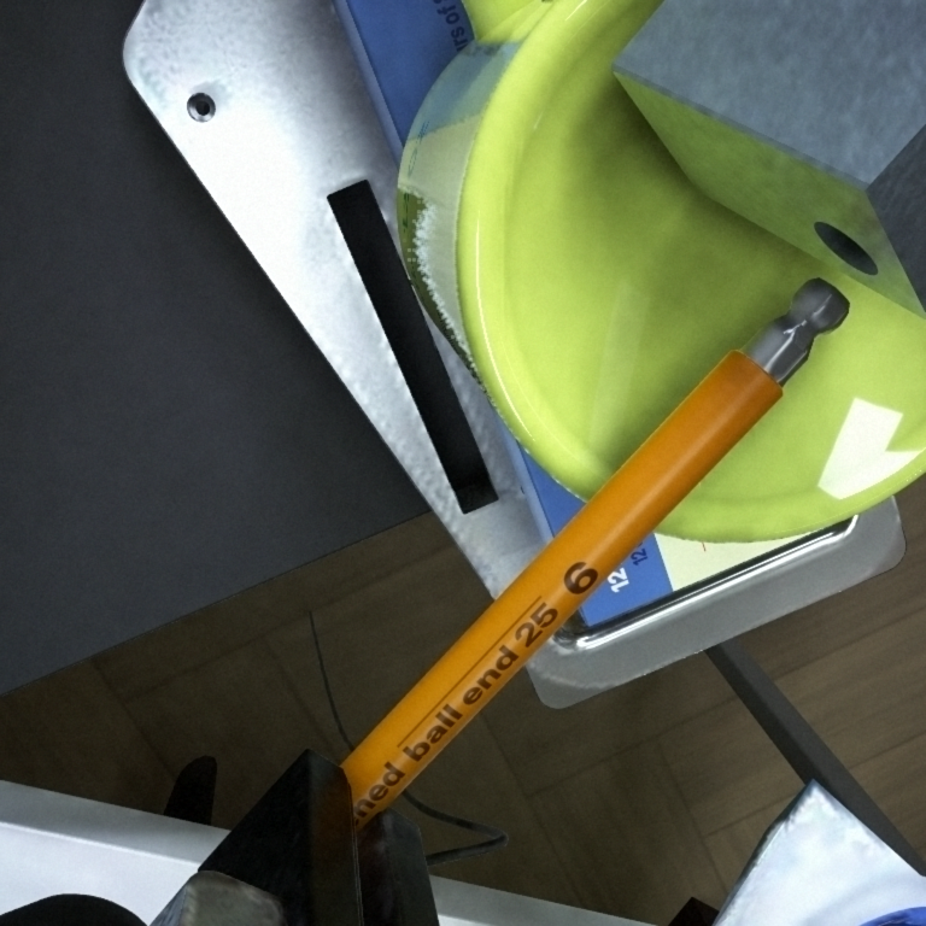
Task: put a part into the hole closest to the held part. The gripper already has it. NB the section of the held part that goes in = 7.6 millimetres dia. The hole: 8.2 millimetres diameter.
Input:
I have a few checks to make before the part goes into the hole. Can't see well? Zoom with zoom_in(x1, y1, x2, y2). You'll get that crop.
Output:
zoom_in(606, 120, 926, 440)
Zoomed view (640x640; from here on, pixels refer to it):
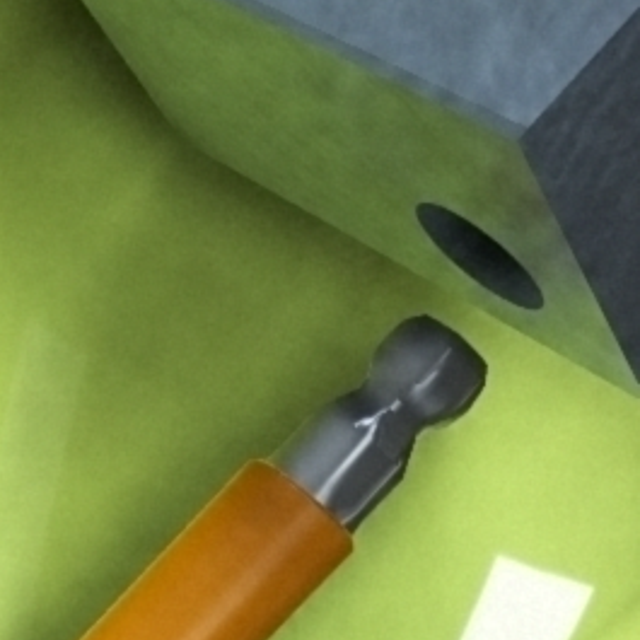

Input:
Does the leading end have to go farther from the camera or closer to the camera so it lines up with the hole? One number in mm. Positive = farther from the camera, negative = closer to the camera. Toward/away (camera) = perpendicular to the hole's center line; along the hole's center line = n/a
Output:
-7

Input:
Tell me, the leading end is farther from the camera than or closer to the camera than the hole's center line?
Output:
Farther

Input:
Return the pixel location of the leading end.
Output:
(456, 342)

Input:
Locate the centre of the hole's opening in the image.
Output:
(479, 256)

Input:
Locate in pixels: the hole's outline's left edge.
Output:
(416, 205)

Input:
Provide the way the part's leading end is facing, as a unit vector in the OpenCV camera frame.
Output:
[0.67, -0.73, -0.15]

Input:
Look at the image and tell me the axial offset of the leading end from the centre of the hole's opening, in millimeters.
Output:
2

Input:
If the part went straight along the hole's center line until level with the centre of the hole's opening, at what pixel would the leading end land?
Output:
(487, 308)
